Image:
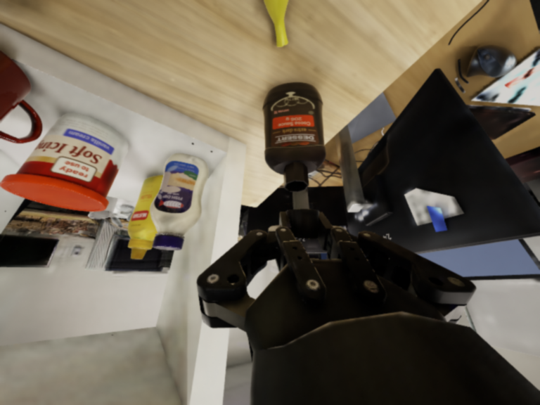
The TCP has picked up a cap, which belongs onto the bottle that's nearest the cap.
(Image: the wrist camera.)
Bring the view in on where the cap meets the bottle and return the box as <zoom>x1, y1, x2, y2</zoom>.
<zoom>260, 150, 360, 250</zoom>
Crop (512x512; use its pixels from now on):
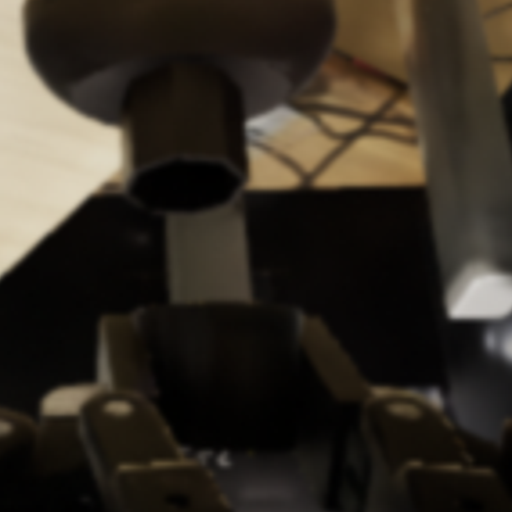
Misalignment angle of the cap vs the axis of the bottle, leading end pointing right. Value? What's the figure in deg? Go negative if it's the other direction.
+2
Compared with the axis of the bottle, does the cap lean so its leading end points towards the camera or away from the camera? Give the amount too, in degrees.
towards, 14°
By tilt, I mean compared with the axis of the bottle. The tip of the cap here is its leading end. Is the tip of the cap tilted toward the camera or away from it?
toward
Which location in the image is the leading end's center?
(215, 312)
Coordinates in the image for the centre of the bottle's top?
(184, 187)
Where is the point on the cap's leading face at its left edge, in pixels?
(132, 313)
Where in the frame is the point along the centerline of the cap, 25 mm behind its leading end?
(218, 443)
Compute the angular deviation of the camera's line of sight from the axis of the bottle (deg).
61°
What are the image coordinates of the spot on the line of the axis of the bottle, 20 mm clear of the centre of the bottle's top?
(189, 275)
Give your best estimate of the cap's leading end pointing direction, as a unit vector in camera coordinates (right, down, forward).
[0.01, -0.98, 0.18]
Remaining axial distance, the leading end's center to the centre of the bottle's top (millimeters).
28 mm
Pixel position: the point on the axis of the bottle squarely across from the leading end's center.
(191, 313)
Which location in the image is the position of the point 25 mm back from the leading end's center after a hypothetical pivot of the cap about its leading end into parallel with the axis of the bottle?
(223, 440)
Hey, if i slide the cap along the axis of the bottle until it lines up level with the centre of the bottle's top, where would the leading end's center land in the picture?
(207, 186)
